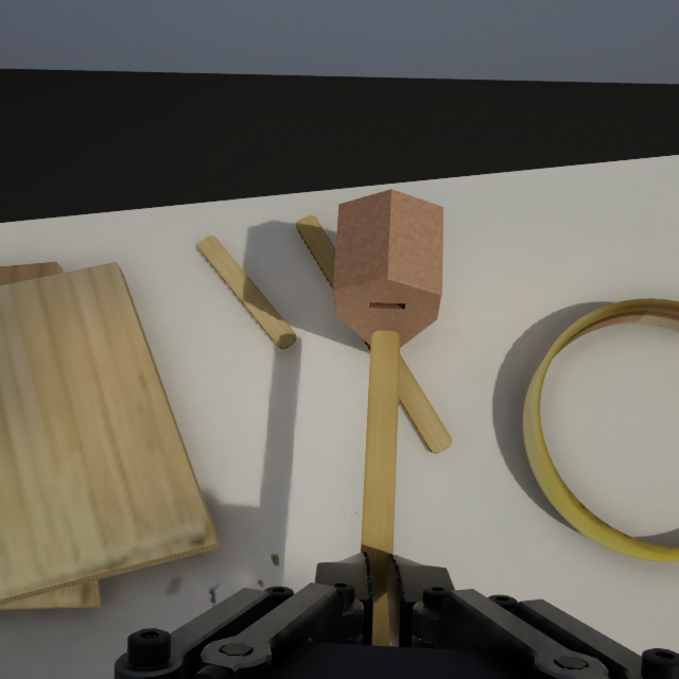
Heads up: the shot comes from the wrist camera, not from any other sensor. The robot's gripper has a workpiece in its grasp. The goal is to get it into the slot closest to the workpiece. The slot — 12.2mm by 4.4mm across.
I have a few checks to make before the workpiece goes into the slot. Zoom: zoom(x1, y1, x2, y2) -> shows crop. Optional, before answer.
zoom(300, 280, 470, 450)
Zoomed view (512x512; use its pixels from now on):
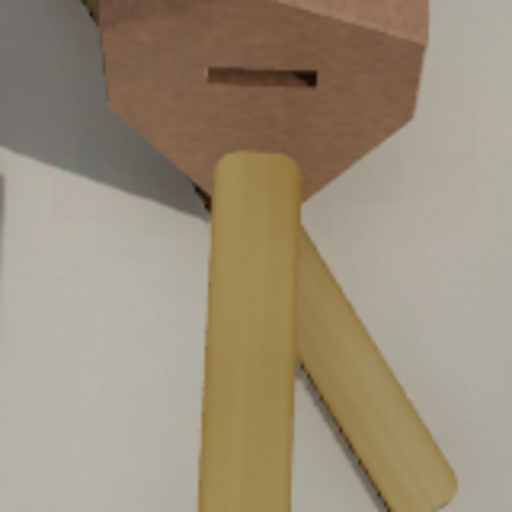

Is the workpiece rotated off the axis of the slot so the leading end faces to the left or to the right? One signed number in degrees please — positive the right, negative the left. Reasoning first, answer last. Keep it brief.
Leading end at (258, 155)
30 mm back along its center line: (247, 425)
If it were straight, that would be at (247, 425)
The difference has a component of 0.1 px to the right
At about 9.77 px/mm, that's 0.1 / 9.77 = 0.0 mm
Its tail end leans asin(0.0 / 30) = 0° that way
Answer: 0

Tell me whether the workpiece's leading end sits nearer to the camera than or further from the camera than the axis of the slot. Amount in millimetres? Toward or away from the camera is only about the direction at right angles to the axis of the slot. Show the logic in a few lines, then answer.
Leading end at (258, 155), slot at (261, 77)
Gap along the axis ≈ 11.5 mm
Pushed straight in, it lands at (262, 57)
Its miss has a component of 20.0 px nearer to the camera
Scale that way ≈ 3.8 px/mm
Offset = 20.0 / 3.8 = 5.3 mm
Answer: Nearer, 5.3 mm

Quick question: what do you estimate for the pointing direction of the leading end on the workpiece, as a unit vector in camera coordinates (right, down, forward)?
[0.06, -0.93, 0.37]
